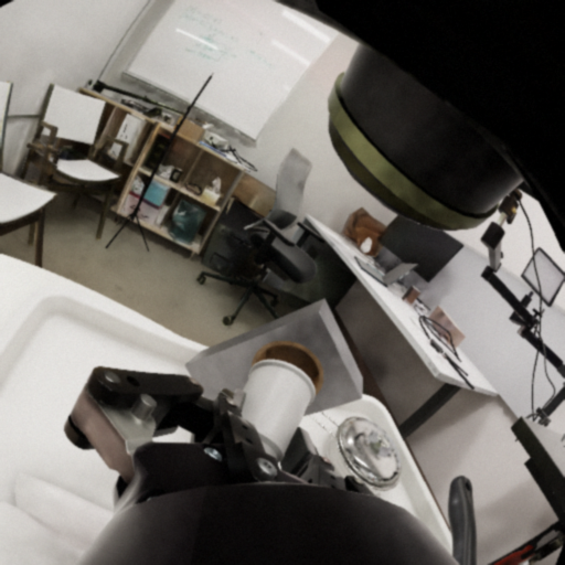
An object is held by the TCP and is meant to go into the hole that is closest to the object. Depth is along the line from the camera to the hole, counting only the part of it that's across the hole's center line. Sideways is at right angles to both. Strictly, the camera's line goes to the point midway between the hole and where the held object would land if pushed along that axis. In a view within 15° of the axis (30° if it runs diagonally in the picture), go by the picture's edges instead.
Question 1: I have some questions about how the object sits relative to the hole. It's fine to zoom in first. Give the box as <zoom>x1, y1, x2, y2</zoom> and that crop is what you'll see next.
<zoom>230, 310, 380, 460</zoom>
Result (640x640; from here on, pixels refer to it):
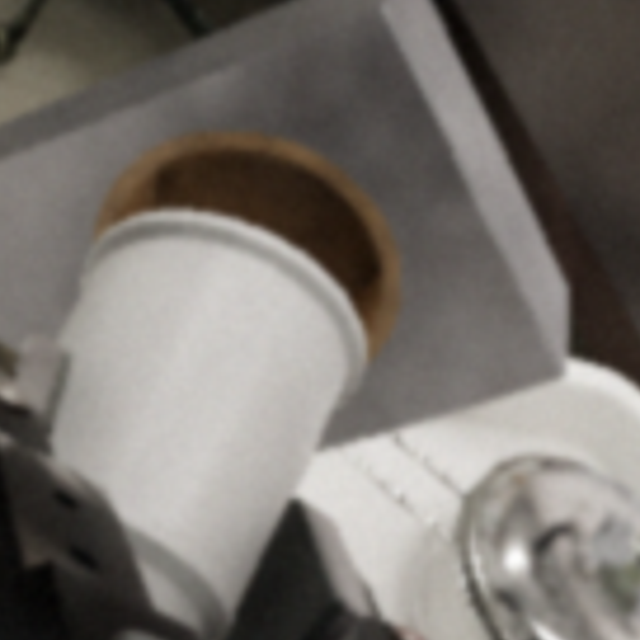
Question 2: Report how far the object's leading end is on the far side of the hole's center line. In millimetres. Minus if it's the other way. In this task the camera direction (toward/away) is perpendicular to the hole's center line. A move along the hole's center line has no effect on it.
-2.9
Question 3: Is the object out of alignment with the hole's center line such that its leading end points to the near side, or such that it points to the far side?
Near side
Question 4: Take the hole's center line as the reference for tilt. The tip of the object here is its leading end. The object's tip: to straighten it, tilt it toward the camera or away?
Away, by 16°.
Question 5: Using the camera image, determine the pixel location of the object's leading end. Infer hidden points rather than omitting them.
[223, 320]
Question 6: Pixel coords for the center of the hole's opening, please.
[243, 274]
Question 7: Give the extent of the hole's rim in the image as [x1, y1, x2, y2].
[111, 148, 382, 387]
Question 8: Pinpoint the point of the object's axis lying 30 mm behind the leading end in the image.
[150, 464]
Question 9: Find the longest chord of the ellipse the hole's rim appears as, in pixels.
278 px
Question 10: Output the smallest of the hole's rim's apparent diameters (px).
230 px
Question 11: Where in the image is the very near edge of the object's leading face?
[266, 229]
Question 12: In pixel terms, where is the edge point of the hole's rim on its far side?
[196, 372]
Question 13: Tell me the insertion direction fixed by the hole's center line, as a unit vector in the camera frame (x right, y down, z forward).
[0.25, -0.21, 0.95]
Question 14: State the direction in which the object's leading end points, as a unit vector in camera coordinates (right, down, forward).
[0.34, -0.44, 0.83]
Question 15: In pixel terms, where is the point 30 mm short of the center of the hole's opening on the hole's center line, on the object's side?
[196, 370]
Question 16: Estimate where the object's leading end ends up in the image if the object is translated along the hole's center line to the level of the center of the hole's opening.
[251, 262]
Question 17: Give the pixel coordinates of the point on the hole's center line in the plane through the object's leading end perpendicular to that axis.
[215, 332]
